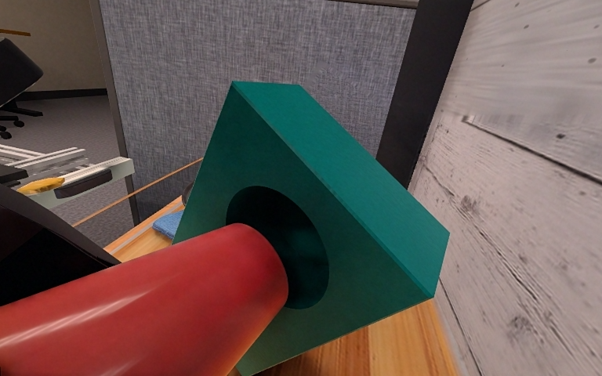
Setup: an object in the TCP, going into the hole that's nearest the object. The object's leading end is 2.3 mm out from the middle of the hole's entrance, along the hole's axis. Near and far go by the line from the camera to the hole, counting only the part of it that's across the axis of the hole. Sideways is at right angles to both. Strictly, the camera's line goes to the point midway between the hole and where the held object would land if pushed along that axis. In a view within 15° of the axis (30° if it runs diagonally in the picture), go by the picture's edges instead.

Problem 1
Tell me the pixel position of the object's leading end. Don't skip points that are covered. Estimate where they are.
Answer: (252, 266)
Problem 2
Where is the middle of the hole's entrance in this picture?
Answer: (270, 249)
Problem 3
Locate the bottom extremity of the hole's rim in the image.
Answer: (309, 307)
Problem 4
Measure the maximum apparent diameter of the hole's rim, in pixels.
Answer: 137 px
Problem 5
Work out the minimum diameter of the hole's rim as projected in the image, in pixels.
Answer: 85 px
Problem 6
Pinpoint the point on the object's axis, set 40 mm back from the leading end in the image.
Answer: (117, 361)
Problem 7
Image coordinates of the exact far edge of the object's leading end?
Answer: (234, 279)
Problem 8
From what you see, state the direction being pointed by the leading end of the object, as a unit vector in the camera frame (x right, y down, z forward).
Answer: [0.60, -0.28, 0.75]
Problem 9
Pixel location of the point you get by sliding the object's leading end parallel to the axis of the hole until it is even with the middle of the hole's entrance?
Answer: (257, 263)
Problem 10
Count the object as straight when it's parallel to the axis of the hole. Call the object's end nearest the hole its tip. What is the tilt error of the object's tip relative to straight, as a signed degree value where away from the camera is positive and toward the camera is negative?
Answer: -2°
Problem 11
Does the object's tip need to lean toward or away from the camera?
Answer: It needs to lean away from the camera.
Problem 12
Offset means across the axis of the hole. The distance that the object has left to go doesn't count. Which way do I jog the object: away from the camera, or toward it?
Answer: toward
